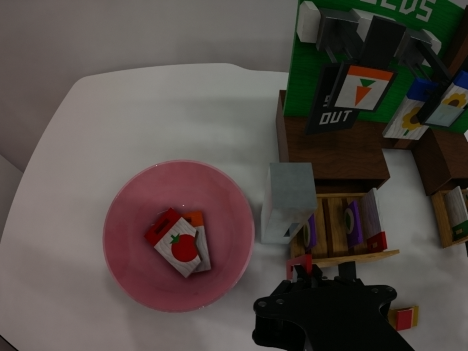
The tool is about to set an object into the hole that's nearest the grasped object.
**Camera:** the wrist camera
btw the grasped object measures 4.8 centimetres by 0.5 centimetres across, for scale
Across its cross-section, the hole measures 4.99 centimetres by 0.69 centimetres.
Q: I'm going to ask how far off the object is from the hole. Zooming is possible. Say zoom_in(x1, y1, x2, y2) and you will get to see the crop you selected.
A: zoom_in(240, 180, 340, 280)
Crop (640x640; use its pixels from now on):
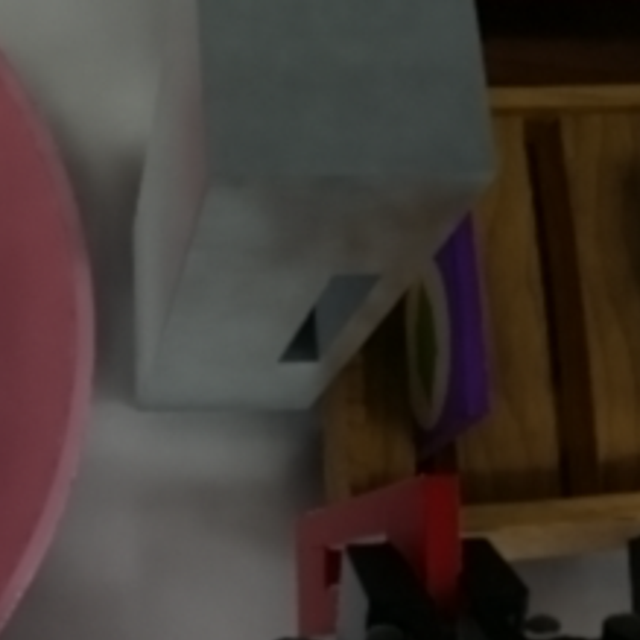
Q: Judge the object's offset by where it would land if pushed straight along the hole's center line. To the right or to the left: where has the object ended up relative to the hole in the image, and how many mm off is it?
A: To the right, 4.9 mm
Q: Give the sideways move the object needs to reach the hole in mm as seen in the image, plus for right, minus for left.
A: -4.9 mm
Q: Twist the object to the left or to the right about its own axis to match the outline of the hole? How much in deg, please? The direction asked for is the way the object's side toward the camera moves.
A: 10° left
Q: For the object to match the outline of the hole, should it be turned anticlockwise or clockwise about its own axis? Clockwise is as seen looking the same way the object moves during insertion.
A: anticlockwise
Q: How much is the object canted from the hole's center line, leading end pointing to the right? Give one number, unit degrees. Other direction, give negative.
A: 1
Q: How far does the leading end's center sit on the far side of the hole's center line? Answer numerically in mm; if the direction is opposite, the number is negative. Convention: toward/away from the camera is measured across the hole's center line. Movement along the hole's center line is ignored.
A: -0.4
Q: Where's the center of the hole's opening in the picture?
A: (324, 323)
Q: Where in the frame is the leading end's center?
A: (368, 497)
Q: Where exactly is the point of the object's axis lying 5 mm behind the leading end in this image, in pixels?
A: (369, 533)
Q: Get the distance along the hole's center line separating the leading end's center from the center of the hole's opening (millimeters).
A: 26.0
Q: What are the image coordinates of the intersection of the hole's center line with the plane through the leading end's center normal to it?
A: (333, 500)
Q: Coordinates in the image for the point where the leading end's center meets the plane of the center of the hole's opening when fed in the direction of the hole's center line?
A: (358, 319)
